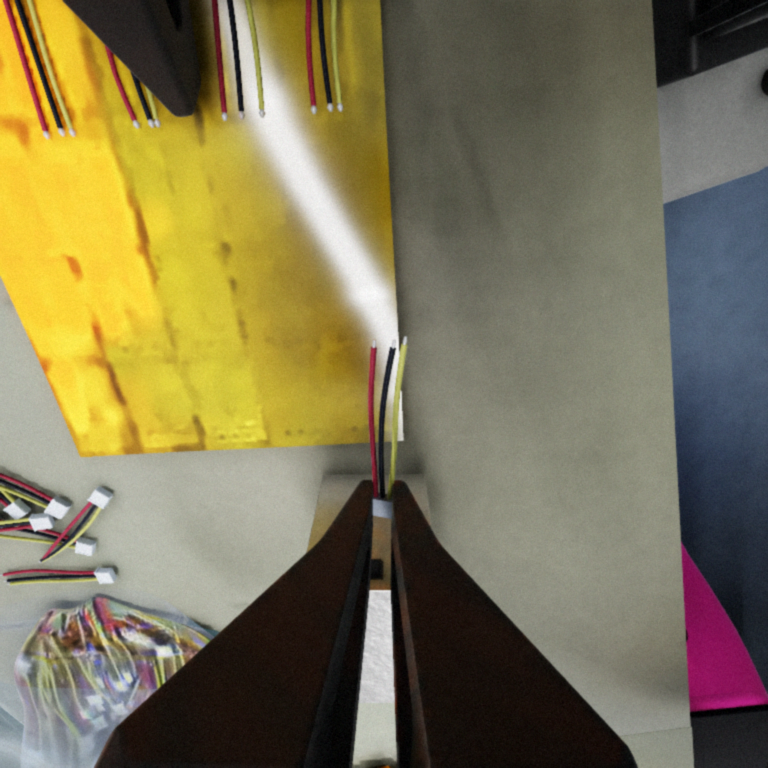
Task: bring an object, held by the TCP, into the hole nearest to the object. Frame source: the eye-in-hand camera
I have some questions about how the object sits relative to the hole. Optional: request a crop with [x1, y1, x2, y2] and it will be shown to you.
[240, 410, 470, 640]
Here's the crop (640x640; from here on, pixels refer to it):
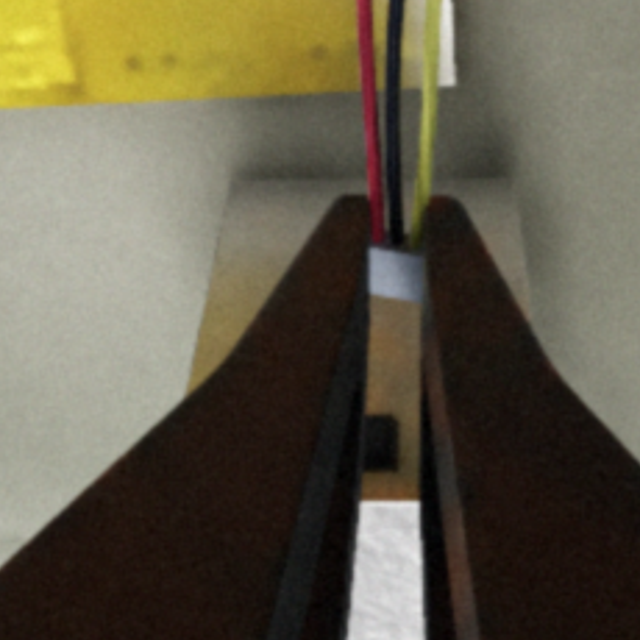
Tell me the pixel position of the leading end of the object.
[396, 290]
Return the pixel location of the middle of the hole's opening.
[339, 441]
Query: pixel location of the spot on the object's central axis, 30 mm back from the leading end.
[400, 33]
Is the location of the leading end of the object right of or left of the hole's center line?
right
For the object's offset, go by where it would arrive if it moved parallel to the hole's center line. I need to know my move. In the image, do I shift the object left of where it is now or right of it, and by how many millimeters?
Left of it, 6.0 mm
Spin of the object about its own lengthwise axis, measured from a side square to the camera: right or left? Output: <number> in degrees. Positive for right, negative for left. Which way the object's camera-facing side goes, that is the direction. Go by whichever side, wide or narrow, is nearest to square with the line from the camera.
-13
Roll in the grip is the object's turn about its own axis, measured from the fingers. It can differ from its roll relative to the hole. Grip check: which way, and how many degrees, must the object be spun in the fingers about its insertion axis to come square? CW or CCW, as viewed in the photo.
CCW 12°
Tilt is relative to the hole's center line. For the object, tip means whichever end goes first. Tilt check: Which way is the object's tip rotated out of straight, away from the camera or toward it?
The tip is rotated 5° away from the camera.
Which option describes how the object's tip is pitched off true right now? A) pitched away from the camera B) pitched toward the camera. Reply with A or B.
A
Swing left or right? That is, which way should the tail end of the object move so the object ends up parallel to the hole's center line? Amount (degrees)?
left, 1°
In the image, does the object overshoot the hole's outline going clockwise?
Yes.
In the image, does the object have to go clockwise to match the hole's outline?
No.
